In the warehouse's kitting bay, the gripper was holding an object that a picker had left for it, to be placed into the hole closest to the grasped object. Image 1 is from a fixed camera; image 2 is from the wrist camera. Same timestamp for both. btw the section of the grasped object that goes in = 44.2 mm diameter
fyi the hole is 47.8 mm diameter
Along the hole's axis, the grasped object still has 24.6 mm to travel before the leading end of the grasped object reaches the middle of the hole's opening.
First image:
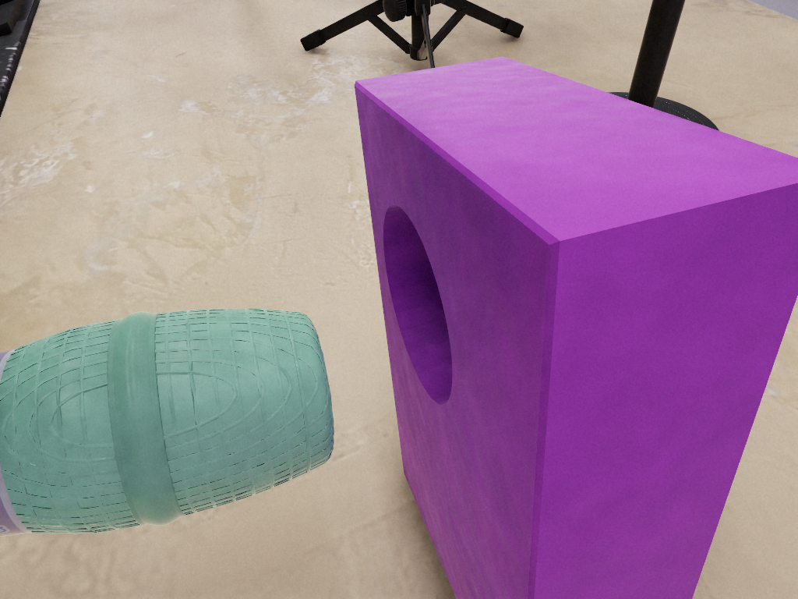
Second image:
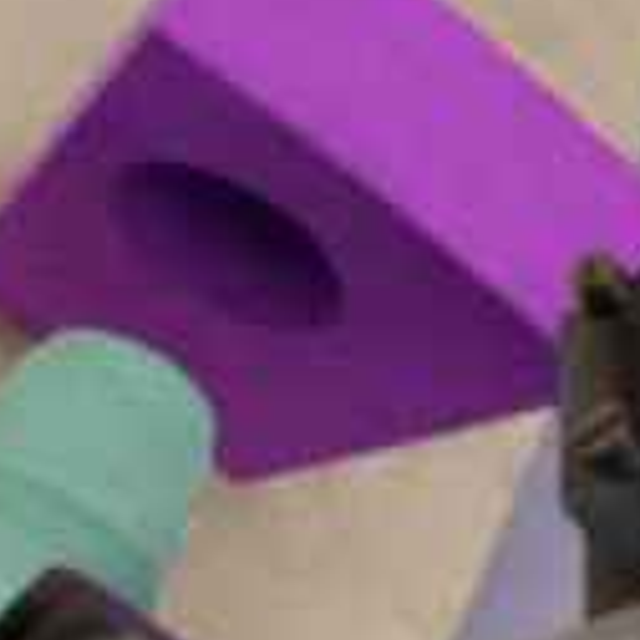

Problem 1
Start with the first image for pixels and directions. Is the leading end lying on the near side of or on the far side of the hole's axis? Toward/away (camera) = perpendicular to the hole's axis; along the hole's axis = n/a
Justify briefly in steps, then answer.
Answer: The first image: leading end at [323, 384], hole at [413, 305]
The second image: leading end at [133, 381], hole at [221, 250]
Let g be the gap along the axis, d the offset away from the first image's camera, and s the offset downward in the first image
s ≈ 12.6 mm
In the first image it looks 25.6 mm out along the axis: 0.97 g + 0.23 d - 0.01 s = 25.6
In the second image it looks -2.0 mm across the axis (right is positive): -0.91 d + 0.42 s = -2.0
Solving: g = 24.6 mm, d = 8.0 mm
So: Far side
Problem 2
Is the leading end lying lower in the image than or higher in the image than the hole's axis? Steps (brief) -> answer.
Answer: Leading end at [323, 384], hole at [413, 305]
Gap along the axis ≈ 24.6 mm
Pushed straight in, it lands at [420, 357]
Its miss has a component of 52.3 px toward the bottom of the picture
Scale that way ≈ 4.15 px/mm
Offset = 52.3 / 4.15 = 12.6 mm
So: Lower
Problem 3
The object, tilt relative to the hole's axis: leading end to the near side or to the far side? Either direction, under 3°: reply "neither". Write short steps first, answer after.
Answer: If it were straight, the object would be seen about 87° from end-on
It's seen about 82° from end-on
Its tail end leans 87 - 82 = 5° to the near side, so its leading end points to the far side
So: Far side
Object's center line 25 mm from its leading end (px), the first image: [214, 404]
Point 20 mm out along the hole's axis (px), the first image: [331, 326]
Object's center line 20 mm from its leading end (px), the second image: [83, 470]
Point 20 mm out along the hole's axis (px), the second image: [169, 340]
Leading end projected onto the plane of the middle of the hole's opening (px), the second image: [194, 276]
